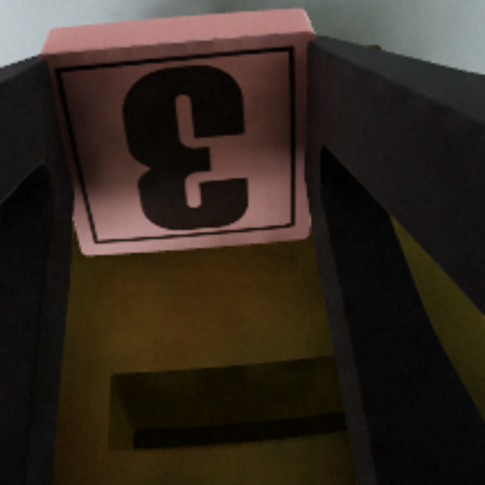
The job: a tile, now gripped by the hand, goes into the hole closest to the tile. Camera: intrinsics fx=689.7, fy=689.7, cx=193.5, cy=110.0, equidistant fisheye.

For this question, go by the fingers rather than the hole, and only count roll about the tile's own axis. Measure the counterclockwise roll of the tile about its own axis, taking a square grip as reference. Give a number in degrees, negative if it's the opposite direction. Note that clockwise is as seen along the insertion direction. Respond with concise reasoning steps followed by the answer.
Across its leading end, its midline runs from (84, 239) to (305, 222)
Square in the fingers, that would run from (84, 238) to (306, 223)
So it's rolled about 1° counterclockwise
Answer: 1
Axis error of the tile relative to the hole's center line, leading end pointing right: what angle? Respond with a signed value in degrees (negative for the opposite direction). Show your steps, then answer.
Leading end at (194, 231)
30 mm back along its center line: (175, 29)
If it were straight, that would be at (168, 45)
The difference has a component of 8.6 px right
At about 9.33 px/mm, that's 8.6 / 9.33 = 0.9 mm
Its tail end leans asin(0.9 / 30) = 2° that way, so its leading end points left
Answer: -2
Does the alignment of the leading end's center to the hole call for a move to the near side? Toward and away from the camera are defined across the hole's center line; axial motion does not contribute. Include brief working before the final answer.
Leading end at (194, 231), hole at (247, 402)
Gap along the axis ≈ 8.0 mm
Pushed straight in, it lands at (199, 268)
Its miss has a component of 139.1 px to the far side
Scale that way ≈ 6.3 px/mm
Offset = 139.1 / 6.3 = 22.1 mm
Answer: yes
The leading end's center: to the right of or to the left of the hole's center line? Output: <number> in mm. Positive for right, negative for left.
-4.1
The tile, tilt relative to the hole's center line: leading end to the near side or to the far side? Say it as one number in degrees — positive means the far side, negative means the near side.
-6
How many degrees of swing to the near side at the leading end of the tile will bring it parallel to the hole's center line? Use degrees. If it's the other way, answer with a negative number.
-6
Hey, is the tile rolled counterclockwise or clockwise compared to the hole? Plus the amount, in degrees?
counterclockwise, 1°
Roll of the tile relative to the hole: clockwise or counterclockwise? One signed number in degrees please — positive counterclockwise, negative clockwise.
1
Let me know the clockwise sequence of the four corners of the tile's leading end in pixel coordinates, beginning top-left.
(86, 222), (302, 206), (310, 239), (81, 256)
